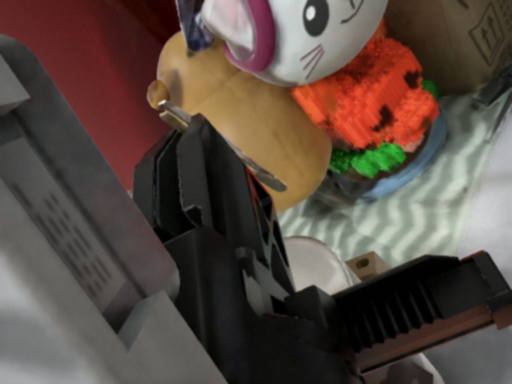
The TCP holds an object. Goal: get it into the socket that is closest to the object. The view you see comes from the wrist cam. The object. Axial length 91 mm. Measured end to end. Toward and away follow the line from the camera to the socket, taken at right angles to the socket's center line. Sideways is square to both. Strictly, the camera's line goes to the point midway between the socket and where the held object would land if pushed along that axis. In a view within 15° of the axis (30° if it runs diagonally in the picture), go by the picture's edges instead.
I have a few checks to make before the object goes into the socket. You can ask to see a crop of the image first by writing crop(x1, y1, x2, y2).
crop(240, 110, 420, 290)
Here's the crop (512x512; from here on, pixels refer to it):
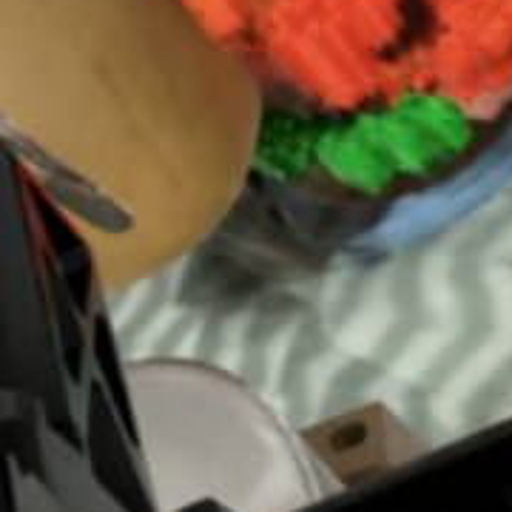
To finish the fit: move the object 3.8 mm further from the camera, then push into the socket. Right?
No. That move goes the wrong way. Tilt the object's back end 5° toward the top of the picture and 28° further from the camera, pivoting on its leading end. Shift the object 3.8 mm nearer to the camera. Then slide it straight in.
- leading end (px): [125, 226]
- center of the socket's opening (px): [348, 437]
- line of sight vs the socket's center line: 44°
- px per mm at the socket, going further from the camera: 4.0
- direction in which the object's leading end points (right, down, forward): [0.45, 0.27, 0.85]
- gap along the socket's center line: 65.4 mm
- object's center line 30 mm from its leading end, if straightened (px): [4, 112]
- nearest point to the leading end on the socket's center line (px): [135, 234]
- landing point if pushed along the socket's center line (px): [336, 427]
